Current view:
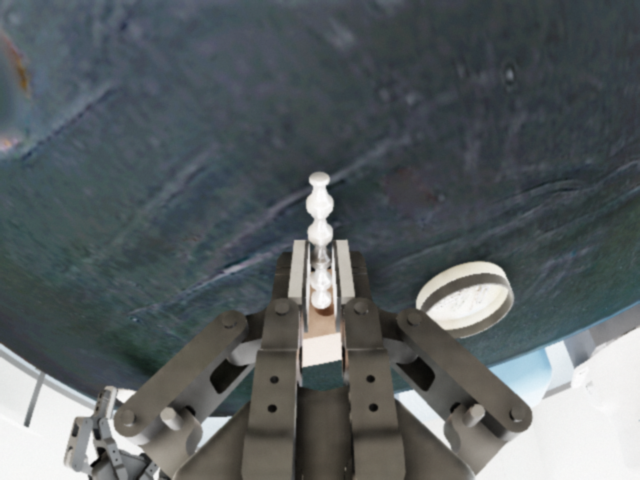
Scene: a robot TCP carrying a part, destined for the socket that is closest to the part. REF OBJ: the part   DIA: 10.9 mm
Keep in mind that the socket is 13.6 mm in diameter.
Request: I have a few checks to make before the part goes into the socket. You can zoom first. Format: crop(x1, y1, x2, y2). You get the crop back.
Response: crop(280, 250, 380, 350)
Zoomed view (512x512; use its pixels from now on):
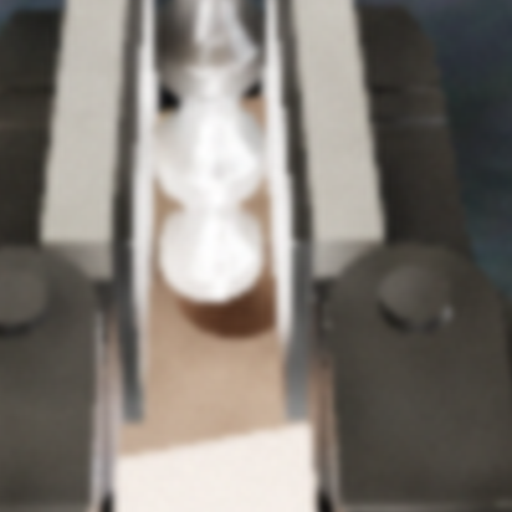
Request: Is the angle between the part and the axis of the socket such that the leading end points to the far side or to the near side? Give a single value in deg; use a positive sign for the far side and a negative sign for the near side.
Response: 0
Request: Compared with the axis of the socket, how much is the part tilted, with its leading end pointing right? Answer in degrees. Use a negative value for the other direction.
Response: +1
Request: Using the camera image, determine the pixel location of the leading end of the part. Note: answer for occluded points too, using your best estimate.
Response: [211, 261]
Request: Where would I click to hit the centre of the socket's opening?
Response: [235, 287]
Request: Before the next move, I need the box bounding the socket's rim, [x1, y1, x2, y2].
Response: [174, 238, 296, 339]
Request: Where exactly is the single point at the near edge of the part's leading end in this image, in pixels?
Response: [210, 303]
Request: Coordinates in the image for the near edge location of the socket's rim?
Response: [234, 339]
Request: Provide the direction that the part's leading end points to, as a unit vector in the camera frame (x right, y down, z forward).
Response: [0.01, 0.73, 0.69]
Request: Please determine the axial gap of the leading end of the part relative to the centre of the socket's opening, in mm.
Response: 5.1 mm
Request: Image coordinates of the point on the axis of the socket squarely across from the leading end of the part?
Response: [236, 261]
